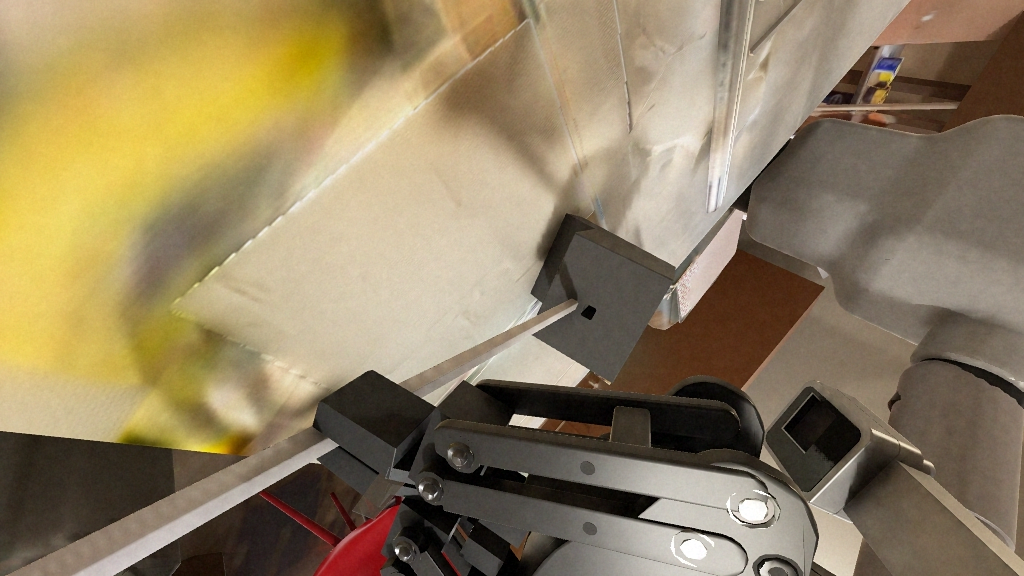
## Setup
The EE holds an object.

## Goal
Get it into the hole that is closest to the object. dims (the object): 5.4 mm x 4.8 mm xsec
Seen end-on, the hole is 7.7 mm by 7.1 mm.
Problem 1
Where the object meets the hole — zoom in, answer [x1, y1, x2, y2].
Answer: [520, 240, 620, 340]
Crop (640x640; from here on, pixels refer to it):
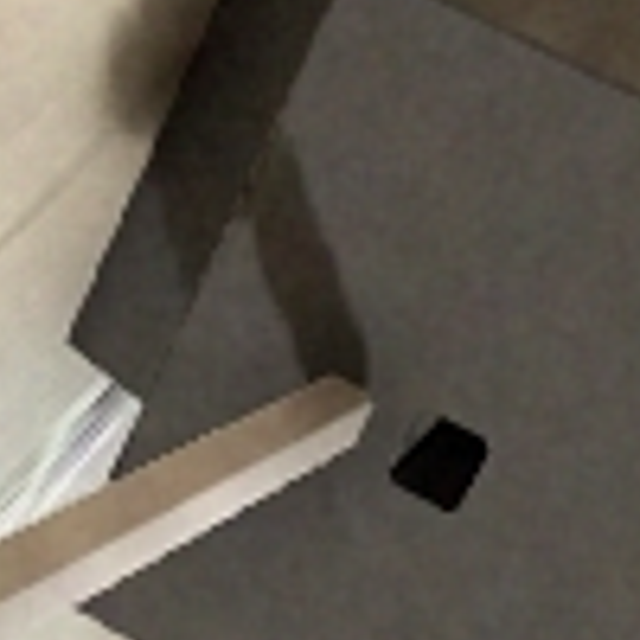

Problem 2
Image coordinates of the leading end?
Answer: (339, 411)

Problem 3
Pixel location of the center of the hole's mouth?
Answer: (437, 461)

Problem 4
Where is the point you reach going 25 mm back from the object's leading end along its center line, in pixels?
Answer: (228, 470)

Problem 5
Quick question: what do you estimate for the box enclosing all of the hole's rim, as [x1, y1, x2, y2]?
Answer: [383, 404, 494, 517]

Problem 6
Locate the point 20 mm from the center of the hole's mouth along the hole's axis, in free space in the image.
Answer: (380, 520)

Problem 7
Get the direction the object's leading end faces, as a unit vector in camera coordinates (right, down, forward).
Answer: [0.49, -0.15, 0.86]

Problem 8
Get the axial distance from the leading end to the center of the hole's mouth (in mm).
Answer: 3

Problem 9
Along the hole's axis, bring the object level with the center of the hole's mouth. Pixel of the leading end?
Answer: (348, 403)

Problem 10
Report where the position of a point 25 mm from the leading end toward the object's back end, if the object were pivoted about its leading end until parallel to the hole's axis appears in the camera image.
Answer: (253, 481)

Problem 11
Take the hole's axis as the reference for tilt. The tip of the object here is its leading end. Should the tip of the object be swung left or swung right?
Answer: It should be swung left.

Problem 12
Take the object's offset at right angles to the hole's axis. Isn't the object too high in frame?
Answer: Yes

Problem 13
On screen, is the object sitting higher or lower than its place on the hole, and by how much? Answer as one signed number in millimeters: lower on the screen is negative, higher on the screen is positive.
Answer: +4 mm

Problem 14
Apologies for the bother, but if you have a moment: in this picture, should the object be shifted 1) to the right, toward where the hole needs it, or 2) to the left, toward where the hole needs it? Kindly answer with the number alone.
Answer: 1

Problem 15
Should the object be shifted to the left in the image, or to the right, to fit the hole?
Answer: It should be shifted to the right.

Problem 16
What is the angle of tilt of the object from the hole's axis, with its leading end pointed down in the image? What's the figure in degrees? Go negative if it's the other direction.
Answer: +1
